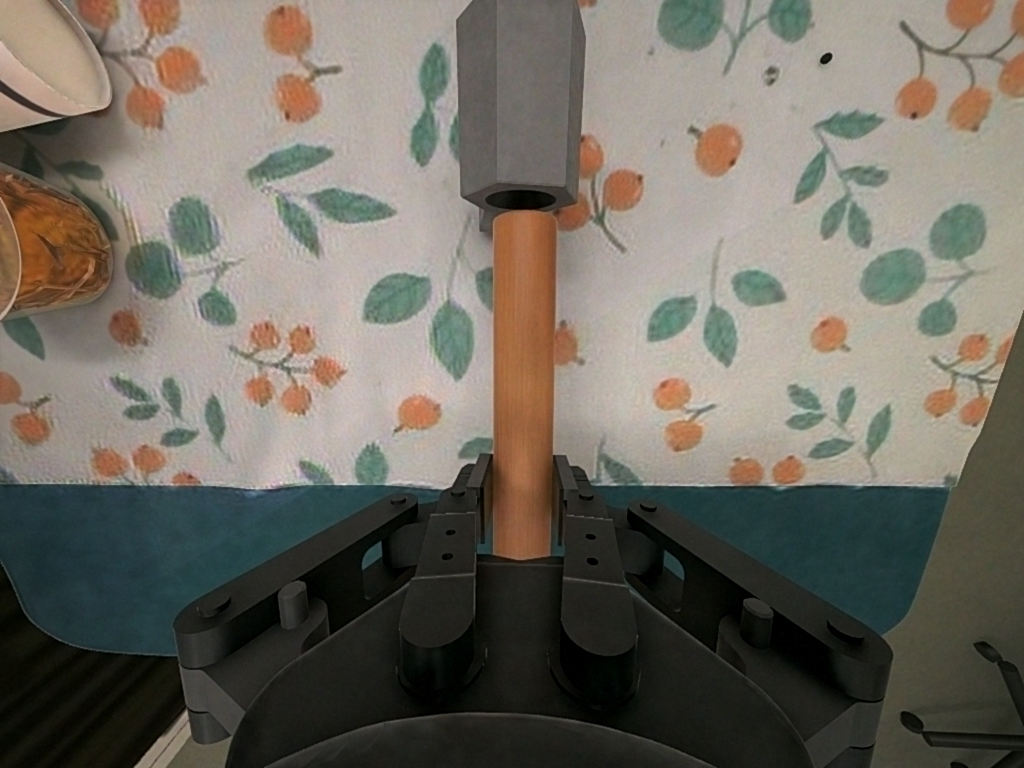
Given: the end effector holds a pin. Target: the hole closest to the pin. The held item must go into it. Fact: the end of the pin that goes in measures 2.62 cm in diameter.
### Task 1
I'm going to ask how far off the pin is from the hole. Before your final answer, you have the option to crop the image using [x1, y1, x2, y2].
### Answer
[380, 180, 660, 460]
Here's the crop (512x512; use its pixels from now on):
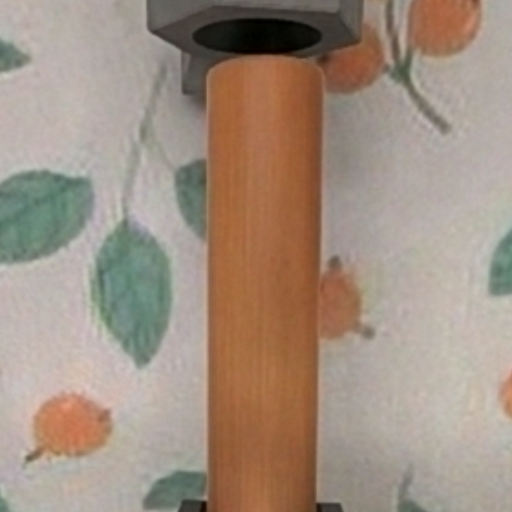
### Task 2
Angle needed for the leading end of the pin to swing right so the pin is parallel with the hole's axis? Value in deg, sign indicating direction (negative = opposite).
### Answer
0
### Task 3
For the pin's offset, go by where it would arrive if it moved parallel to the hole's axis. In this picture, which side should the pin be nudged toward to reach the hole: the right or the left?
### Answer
It should be nudged toward the left.
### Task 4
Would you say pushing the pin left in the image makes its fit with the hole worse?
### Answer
No
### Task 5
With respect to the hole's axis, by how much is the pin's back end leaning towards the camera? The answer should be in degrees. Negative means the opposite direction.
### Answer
5
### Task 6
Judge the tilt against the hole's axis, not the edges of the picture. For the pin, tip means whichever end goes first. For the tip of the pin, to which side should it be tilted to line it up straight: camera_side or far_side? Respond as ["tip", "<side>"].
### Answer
["tip", "camera_side"]
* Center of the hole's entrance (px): (257, 38)
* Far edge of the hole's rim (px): (257, 55)
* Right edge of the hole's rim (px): (324, 38)
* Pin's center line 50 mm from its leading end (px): (262, 306)
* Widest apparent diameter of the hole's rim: 131 px
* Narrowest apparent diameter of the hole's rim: 38 px
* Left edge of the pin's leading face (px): (205, 73)
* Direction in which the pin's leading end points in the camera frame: [0.01, -0.99, -0.16]
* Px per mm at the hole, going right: 4.7
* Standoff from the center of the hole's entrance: 6.7 mm
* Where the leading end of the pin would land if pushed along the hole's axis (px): (265, 39)
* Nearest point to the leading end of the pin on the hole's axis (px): (256, 72)
